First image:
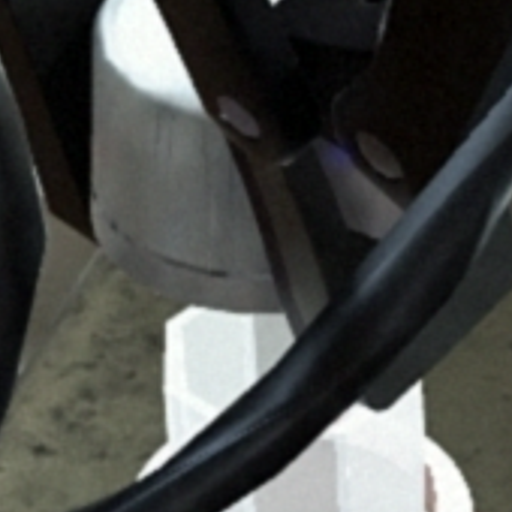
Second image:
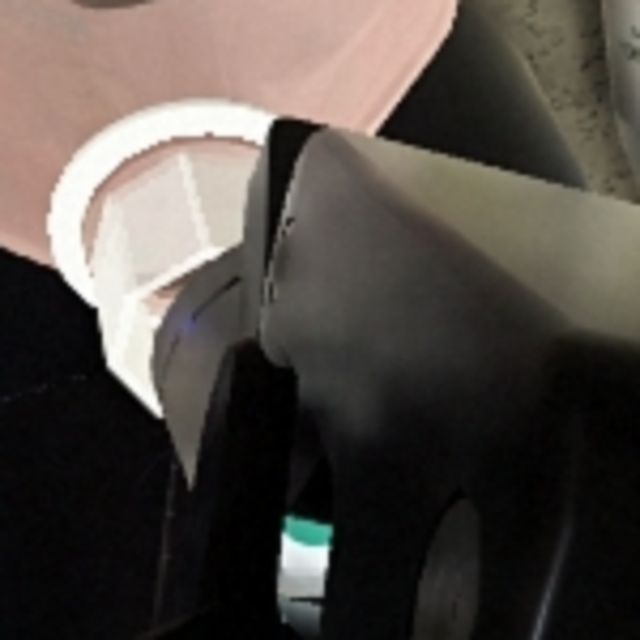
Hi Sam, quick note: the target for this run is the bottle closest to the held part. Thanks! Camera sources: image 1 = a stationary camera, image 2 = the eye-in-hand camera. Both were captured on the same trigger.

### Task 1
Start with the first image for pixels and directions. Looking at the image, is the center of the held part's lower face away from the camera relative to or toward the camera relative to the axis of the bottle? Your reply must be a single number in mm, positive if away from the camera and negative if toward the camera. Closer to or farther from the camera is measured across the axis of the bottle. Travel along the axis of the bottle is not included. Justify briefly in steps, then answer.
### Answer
The first image: leading end at [259, 217], bottle at [292, 351]
The second image: leading end at [306, 338], bottle at [227, 339]
Let g be the gap along the axis, d the offset away from the first image's camera, and s the offset to the right in the first image
s ≈ -2.1 mm
In the first image it looks 12.6 mm out along the axis: 0.76 g + 0.65 d = 12.6
In the second image it looks 7.6 mm across the axis (right is positive): 0.92 d + 0.4 s = 7.6
Solving: g = 8.7 mm, d = 9.2 mm
=> 9.2
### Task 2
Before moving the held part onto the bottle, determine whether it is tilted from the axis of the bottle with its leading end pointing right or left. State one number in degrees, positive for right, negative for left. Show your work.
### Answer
Leading end at [259, 217]
10 mm back along its center line: [261, 128]
If it were straight, that would be at [253, 132]
The difference has a component of 8.2 px right
At about 10.9 px/mm, that's 8.2 / 10.9 = 0.8 mm
Its tail end leans asin(0.8 / 10) = 5° that way, so its leading end points left
=> -5
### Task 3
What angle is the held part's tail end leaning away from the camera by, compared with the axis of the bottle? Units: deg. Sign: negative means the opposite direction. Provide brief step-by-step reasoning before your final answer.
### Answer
If it were straight, the held part would be seen about 51° from end-on
It's seen about 55° from end-on
Its tail end leans 55 - 51 = 4° away from the camera, so its leading end points toward the camera
=> 4
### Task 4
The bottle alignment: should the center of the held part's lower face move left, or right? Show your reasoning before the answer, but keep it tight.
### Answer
Leading end at [259, 217], bottle at [292, 351]
Gap along the axis ≈ 8.8 mm
Pushed straight on, it lands at [265, 289]
Its miss has a component of 22.9 px left
Scale that way ≈ 10.76 px/mm
Offset = 22.9 / 10.76 = 2.1 mm
=> Right
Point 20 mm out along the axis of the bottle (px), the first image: [280, 182]
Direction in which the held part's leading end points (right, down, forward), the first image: [0.03, 0.83, 0.55]
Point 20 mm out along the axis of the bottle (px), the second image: [262, 476]
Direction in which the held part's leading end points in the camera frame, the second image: [-0.34, -0.66, 0.67]
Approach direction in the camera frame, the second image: [-0.25, -0.66, 0.71]
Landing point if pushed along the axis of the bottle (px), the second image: [288, 282]
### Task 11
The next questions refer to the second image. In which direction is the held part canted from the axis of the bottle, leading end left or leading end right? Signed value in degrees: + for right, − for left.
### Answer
-5
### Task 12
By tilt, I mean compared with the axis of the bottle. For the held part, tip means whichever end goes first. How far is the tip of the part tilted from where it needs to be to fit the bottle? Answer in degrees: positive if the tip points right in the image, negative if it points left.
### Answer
-5°
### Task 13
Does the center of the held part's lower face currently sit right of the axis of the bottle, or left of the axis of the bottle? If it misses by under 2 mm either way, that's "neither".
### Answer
Right
